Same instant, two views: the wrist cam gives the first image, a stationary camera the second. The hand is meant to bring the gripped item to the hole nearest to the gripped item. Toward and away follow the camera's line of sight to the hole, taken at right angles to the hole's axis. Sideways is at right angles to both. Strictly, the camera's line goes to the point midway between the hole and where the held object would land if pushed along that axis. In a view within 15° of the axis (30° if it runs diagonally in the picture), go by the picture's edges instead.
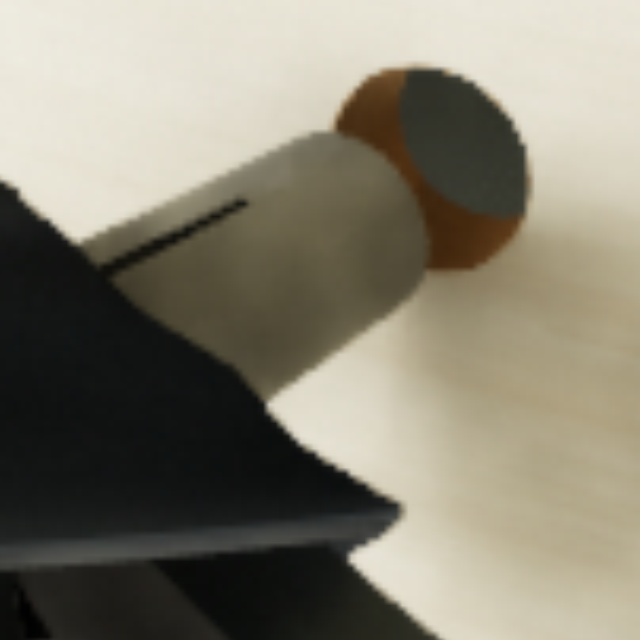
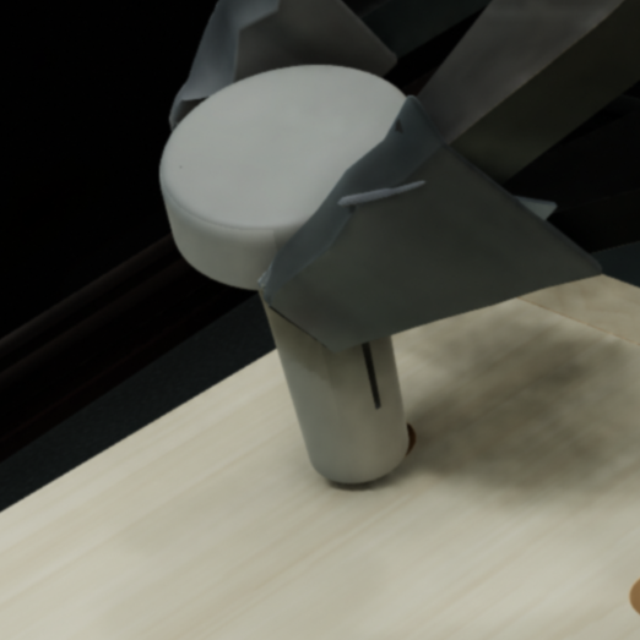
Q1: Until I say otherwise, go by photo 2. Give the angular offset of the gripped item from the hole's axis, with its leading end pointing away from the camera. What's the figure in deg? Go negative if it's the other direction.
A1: 11
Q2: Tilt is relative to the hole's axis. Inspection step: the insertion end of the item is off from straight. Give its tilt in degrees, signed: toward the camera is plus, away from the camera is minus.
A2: -11°
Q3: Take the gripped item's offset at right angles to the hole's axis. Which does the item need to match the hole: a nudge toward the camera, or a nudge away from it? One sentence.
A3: It needs a nudge away from the camera.
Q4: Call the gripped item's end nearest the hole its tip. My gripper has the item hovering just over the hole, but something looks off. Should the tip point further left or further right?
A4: Further left.
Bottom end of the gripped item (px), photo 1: (347, 223)
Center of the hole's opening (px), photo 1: (427, 170)
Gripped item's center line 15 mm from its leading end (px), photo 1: (209, 305)
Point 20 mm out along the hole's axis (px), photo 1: (293, 266)
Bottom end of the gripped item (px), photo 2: (359, 448)
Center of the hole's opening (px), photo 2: (361, 442)
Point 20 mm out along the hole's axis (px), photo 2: (344, 324)
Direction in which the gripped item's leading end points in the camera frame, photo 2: [0.20, 0.69, 0.70]
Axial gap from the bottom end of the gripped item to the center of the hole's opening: 3.1 mm
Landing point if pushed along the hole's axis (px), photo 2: (361, 466)
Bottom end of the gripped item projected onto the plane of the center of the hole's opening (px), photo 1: (366, 209)
